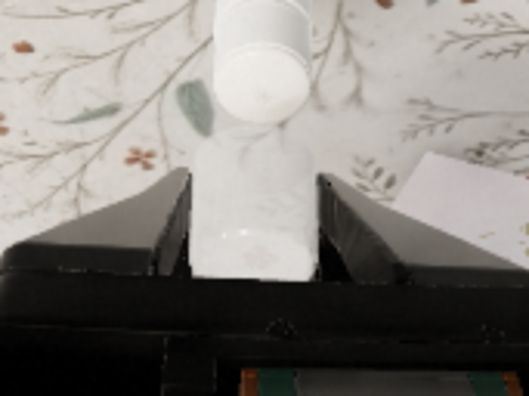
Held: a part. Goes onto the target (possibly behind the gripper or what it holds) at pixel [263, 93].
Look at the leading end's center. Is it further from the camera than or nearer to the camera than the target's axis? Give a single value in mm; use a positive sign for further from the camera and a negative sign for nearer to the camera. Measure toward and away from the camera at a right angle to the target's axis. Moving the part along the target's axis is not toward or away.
0.6
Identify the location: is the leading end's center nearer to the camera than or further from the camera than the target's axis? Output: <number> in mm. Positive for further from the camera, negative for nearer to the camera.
0.6
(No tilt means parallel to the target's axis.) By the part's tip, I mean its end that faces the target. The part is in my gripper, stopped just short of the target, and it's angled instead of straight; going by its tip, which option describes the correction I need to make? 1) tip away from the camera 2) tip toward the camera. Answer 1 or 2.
1
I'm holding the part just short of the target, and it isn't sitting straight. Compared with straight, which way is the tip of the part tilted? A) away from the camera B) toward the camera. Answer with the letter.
B
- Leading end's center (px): x=254, y=162
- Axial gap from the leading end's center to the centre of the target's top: 22.5 mm
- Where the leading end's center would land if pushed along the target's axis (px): x=256, y=95
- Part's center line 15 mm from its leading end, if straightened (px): x=254, y=215
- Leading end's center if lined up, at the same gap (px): x=262, y=161
